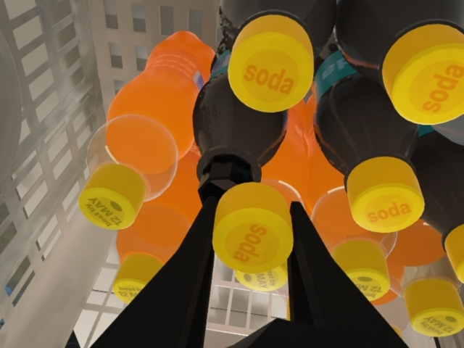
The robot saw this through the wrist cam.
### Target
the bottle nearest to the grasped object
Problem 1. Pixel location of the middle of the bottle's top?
(224, 196)
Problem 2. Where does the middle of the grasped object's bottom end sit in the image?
(252, 214)
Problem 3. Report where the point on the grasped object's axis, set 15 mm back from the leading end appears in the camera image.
(252, 237)
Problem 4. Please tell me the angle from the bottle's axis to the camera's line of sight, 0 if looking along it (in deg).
43 degrees
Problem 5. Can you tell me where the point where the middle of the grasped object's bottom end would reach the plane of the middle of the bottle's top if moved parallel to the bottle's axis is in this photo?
(255, 188)
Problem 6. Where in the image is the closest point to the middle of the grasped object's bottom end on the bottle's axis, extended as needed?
(218, 222)
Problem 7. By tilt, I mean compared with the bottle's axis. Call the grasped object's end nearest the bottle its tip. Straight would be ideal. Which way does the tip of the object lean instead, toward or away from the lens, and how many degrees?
Away from the lens, 13°
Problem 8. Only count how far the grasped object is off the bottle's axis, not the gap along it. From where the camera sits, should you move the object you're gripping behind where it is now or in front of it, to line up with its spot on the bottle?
Behind
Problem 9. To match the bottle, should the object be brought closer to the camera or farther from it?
Farther
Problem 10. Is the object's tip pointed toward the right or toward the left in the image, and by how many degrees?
Toward the left, 3°
